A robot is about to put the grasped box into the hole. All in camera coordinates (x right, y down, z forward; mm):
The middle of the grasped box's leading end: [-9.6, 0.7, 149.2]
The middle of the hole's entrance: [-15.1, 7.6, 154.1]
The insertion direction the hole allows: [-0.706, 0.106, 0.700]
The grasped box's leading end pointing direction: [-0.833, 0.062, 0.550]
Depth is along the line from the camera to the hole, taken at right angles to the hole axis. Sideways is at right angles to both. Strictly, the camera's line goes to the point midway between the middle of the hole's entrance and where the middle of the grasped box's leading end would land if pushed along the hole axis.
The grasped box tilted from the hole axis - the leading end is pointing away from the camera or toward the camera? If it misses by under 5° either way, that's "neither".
Toward
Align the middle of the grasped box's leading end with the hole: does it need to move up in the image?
No
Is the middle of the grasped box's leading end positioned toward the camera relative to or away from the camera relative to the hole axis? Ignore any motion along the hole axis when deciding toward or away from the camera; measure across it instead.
Away
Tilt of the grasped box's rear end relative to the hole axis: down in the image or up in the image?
Down
